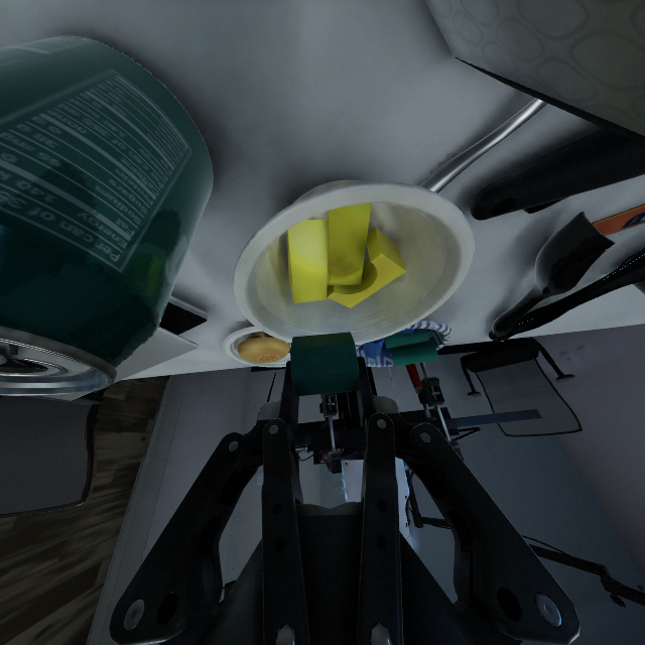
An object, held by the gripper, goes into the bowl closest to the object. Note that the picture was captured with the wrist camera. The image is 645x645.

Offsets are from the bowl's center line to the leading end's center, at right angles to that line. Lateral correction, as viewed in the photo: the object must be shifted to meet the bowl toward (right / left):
Right
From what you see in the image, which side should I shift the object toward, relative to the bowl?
The right
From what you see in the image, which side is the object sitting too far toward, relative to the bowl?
The left
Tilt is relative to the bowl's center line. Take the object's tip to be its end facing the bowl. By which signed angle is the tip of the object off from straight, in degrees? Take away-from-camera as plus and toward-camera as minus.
-10°
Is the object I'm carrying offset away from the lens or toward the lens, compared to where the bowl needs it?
It's offset away from the lens.
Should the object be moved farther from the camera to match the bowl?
No
